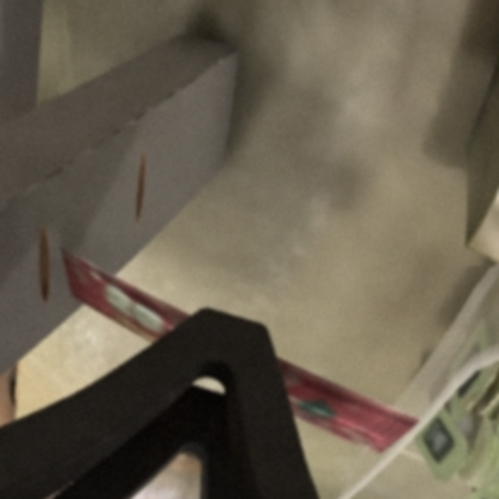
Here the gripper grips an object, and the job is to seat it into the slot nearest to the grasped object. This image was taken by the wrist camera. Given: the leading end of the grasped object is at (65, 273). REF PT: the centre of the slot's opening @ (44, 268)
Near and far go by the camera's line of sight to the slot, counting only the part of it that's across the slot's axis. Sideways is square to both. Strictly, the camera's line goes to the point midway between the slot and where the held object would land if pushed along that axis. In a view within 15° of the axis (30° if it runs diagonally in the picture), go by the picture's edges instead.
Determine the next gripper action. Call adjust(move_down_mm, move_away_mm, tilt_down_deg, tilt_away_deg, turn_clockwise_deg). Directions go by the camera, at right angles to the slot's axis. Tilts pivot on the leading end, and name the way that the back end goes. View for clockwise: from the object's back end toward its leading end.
adjust(1.5, 0.0, 0, -2, 0)
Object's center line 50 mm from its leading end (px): (248, 371)
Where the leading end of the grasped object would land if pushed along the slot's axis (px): (47, 262)
